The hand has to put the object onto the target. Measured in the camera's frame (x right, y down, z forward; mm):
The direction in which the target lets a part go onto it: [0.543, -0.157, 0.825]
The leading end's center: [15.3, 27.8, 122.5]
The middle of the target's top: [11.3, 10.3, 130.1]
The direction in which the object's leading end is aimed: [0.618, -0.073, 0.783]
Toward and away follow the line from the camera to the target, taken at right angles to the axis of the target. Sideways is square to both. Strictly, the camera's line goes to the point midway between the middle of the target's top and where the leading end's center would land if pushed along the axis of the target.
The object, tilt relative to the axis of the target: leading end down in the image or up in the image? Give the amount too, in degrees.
7° down
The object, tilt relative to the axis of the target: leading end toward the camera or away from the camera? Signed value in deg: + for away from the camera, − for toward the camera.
-2
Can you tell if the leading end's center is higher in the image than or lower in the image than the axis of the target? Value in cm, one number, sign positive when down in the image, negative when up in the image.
+1.81
